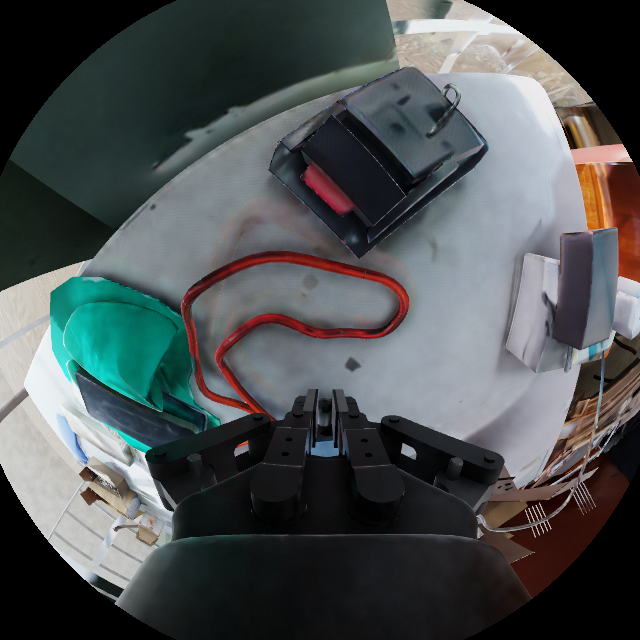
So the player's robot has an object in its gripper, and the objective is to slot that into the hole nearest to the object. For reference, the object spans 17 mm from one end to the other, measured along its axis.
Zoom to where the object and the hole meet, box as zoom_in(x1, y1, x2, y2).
zoom_in(280, 370, 380, 470)
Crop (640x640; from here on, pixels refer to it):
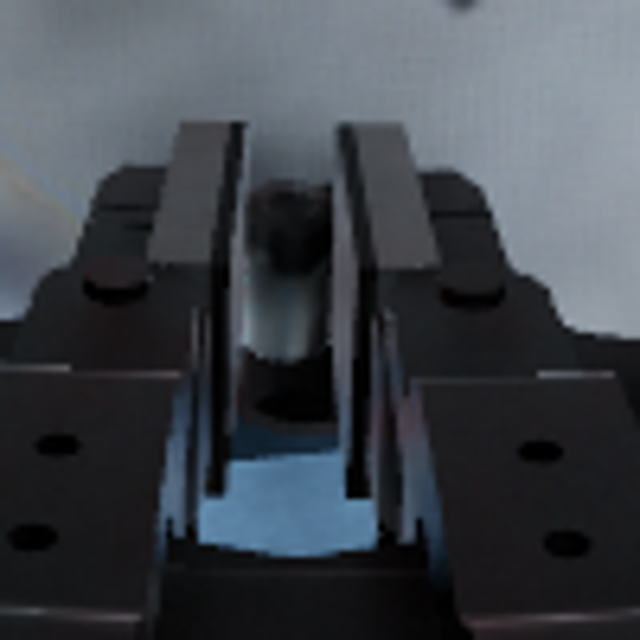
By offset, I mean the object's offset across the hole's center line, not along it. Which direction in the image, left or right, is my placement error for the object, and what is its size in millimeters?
Left, 2.1 mm
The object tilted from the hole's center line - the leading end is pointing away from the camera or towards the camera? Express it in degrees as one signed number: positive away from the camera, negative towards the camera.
-9
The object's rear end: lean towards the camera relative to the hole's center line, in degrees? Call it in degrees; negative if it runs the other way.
-9
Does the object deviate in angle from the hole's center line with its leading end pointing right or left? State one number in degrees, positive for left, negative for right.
0
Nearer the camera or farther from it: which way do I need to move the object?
Nearer the camera.
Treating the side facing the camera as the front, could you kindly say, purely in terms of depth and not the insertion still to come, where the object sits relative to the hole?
Behind it
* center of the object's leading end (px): x=285, y=340
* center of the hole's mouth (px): x=304, y=374
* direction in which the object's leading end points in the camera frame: [-0.02, 0.97, 0.23]
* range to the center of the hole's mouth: 16.7 cm
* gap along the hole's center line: 2.6 mm
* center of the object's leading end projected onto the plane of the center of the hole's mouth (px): x=284, y=357
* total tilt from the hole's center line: 9°
